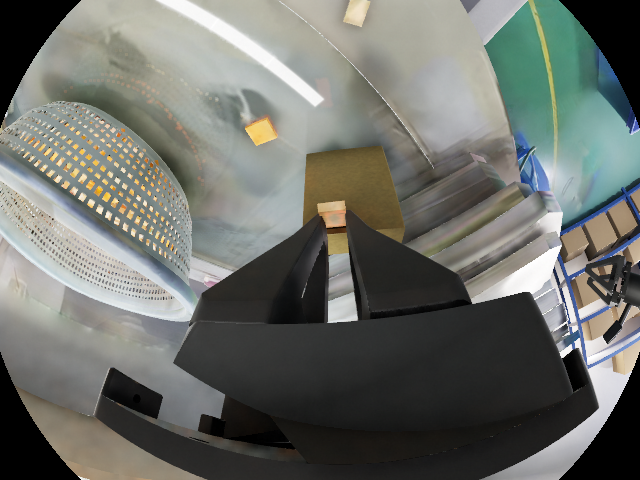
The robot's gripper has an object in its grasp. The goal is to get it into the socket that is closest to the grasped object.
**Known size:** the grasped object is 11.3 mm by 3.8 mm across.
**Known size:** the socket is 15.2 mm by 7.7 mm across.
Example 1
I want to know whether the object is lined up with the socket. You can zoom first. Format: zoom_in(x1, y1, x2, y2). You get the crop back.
zoom_in(290, 170, 400, 280)
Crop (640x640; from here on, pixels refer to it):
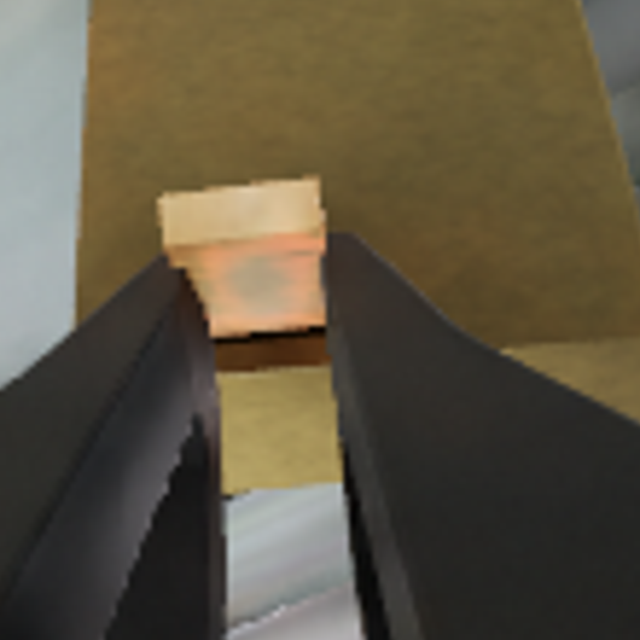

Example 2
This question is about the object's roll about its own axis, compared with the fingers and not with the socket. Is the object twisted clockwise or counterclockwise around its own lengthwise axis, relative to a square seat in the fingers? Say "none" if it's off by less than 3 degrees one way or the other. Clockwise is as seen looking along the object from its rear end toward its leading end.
none

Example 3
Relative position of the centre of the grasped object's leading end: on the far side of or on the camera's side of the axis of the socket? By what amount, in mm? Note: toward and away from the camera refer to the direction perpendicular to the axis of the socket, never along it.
2.3 mm to the camera's side

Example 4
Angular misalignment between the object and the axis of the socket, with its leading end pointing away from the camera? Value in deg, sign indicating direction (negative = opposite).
+21

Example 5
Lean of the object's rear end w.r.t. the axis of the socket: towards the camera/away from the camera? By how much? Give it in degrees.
21 degrees towards
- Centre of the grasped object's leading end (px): [271, 310]
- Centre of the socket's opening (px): [273, 305]
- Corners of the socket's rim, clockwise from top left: [192, 281], [351, 265], [357, 332], [193, 347]
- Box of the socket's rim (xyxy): [192, 265, 357, 347]
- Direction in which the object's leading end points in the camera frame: [0.15, 0.18, 0.97]
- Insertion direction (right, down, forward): [0.17, 0.51, 0.84]
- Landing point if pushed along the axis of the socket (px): [274, 326]
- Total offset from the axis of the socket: 2.3 mm
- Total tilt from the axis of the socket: 21 degrees
